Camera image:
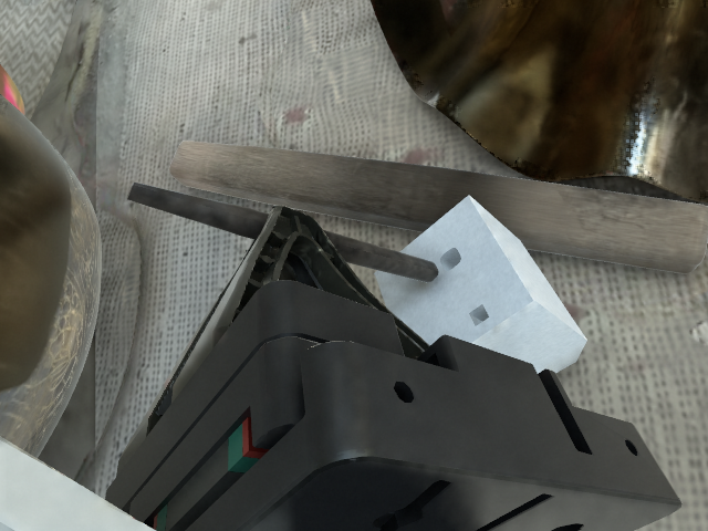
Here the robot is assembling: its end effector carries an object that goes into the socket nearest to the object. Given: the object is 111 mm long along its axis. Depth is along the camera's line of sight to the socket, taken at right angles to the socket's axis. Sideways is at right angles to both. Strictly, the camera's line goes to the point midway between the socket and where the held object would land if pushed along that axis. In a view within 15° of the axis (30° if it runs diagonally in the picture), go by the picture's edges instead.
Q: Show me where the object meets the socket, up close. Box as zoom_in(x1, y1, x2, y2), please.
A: zoom_in(360, 230, 480, 350)
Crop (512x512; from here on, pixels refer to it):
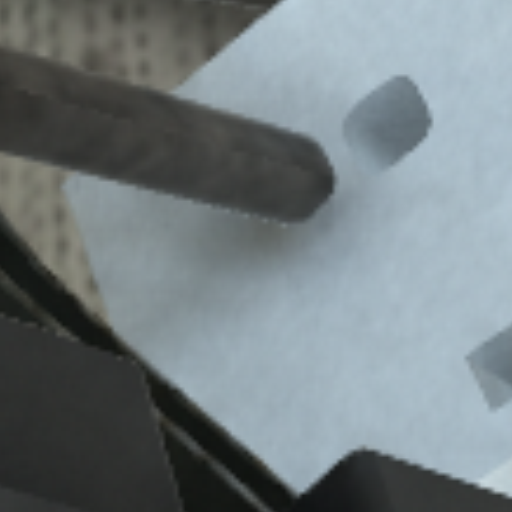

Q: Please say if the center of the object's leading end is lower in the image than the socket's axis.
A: yes

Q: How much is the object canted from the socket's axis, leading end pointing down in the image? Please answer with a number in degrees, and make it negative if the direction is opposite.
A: -12.2

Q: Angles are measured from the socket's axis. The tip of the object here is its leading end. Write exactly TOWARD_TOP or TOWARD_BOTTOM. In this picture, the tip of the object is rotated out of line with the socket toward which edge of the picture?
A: TOWARD_TOP
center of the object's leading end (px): (307, 183)
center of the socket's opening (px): (386, 125)
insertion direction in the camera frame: [0.68, 0.39, 0.63]
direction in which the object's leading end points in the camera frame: [0.76, 0.19, 0.62]
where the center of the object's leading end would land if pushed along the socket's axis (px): (328, 197)
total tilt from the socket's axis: 12.3°
